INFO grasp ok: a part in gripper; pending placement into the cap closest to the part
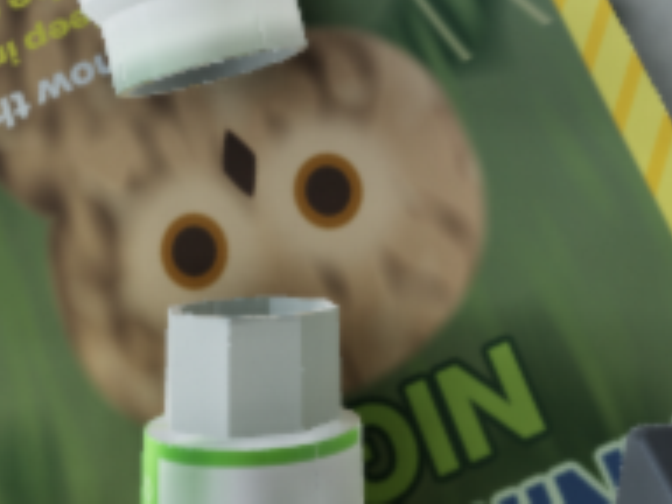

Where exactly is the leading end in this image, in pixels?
(252, 306)

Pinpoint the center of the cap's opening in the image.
(213, 72)

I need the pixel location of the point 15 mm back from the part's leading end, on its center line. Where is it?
(252, 430)

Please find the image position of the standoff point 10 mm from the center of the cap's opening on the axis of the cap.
(228, 140)

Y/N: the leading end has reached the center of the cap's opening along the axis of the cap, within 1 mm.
no

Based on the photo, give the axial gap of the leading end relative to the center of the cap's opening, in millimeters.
32

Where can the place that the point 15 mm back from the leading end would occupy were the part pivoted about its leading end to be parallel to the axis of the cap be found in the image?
(278, 426)

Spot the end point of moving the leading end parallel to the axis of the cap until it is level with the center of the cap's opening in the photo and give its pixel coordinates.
(201, 74)

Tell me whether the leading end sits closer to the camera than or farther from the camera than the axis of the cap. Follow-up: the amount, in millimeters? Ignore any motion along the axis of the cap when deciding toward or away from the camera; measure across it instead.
Can't tell exactly from this view: probably between 15 mm closer and 6 mm farther. I'd look again from closer, or from another side.

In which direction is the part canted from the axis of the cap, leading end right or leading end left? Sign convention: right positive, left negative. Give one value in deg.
13

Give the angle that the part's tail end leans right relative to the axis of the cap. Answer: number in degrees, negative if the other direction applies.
-13

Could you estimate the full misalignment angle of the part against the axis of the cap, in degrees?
13
